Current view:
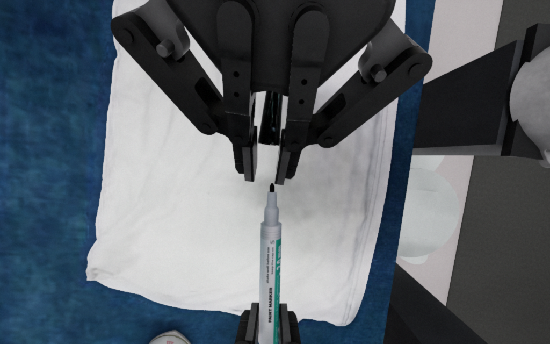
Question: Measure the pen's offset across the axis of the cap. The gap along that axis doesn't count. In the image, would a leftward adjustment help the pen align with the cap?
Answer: Yes

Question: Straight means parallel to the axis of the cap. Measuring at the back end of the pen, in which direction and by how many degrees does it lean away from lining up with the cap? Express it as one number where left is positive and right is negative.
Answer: -5.2°

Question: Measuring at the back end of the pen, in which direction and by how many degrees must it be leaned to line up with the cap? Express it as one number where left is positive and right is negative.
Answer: +5.2°
